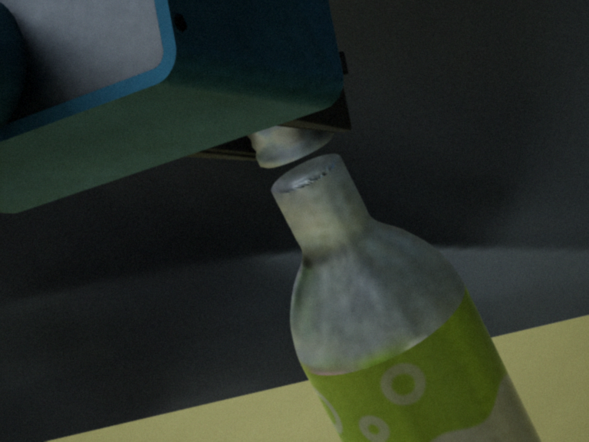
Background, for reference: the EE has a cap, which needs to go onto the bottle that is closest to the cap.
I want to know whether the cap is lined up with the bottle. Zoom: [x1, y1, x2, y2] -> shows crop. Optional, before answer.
[250, 110, 370, 230]
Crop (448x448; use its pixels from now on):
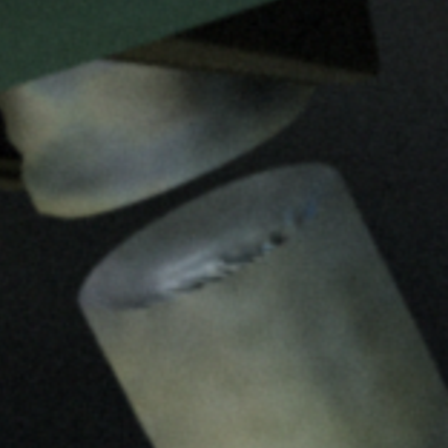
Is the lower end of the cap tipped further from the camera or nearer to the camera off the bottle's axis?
nearer
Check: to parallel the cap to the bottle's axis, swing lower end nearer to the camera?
no
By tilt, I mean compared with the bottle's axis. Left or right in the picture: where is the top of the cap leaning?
Right
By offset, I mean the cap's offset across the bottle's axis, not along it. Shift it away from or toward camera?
Toward
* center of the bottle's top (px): (209, 239)
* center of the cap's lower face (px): (180, 157)
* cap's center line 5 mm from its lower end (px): (158, 109)
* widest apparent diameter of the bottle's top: 290 px
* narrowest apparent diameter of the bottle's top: 87 px
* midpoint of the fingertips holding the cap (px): (172, 15)
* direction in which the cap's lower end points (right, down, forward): [0.41, 0.89, 0.21]
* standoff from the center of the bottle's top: 4 mm
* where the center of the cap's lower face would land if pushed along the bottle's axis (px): (197, 191)
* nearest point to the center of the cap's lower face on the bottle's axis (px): (191, 204)
